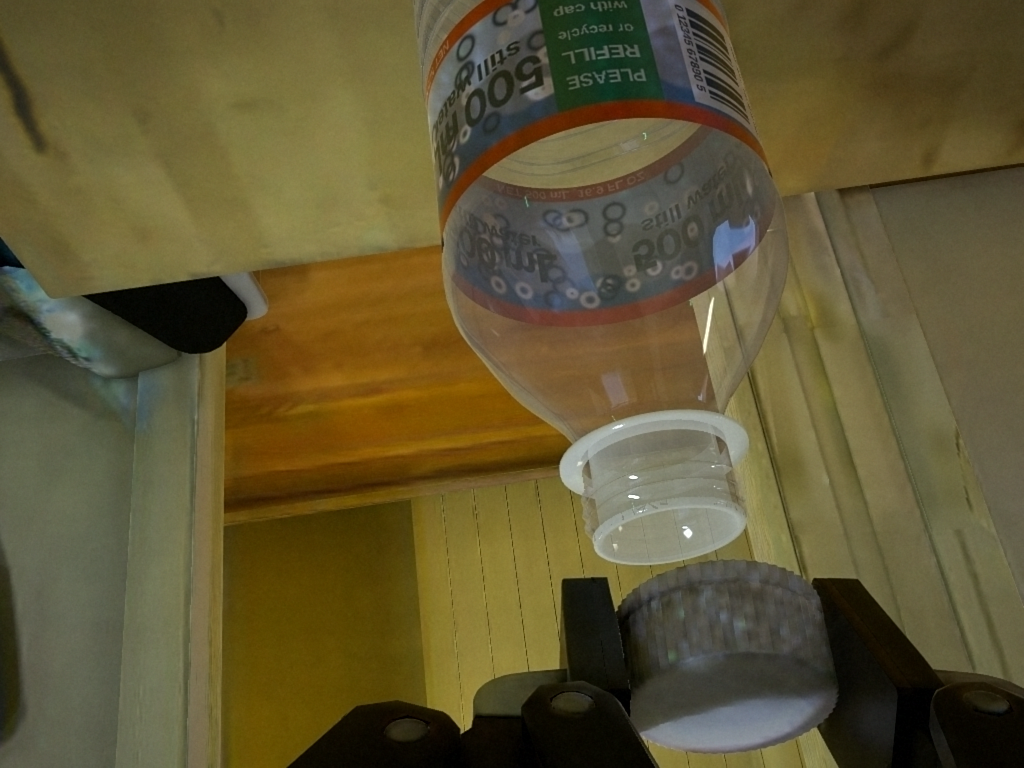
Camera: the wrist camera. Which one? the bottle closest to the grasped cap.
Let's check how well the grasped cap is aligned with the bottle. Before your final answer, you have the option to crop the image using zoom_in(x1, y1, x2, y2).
zoom_in(490, 368, 890, 768)
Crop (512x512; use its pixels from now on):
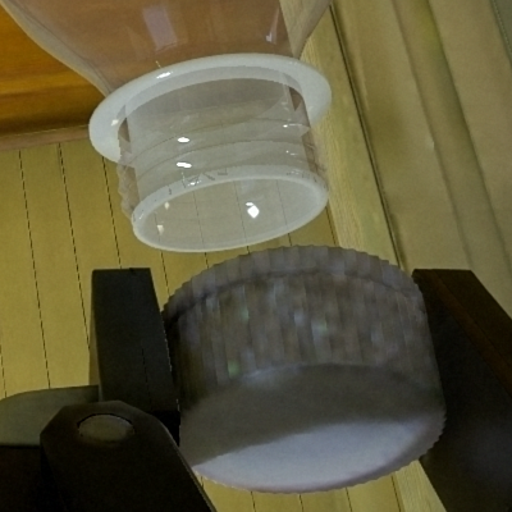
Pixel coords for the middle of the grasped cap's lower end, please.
(288, 318)
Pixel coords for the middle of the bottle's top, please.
(230, 216)
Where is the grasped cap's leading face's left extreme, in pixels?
(158, 335)
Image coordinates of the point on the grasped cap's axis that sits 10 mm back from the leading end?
(301, 396)
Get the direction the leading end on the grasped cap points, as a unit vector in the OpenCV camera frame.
[-0.01, -0.72, 0.70]
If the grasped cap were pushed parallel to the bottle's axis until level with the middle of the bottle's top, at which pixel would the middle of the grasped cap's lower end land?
(260, 185)
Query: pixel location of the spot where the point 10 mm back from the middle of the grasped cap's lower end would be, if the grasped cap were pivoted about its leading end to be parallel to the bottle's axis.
(307, 404)
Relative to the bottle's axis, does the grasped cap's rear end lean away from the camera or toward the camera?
Toward
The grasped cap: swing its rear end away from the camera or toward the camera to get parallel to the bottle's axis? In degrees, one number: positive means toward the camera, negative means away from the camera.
-15
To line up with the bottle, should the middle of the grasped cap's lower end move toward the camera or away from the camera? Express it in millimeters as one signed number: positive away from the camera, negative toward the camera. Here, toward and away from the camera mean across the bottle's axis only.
+8.4
